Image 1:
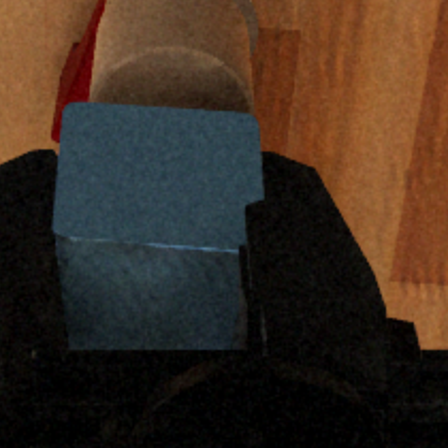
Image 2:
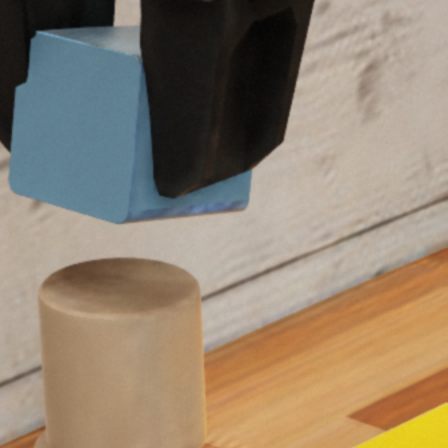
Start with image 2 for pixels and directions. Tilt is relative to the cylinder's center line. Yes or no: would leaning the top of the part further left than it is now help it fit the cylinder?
yes
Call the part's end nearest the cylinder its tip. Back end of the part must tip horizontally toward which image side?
Left
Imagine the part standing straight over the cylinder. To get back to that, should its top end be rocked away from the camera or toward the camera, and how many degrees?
Toward the camera, 9 degrees.
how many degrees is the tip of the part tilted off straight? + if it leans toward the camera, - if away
+9°
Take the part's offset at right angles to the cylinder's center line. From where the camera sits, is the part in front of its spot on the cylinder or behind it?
in front
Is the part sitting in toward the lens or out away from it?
in
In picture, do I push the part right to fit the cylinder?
No
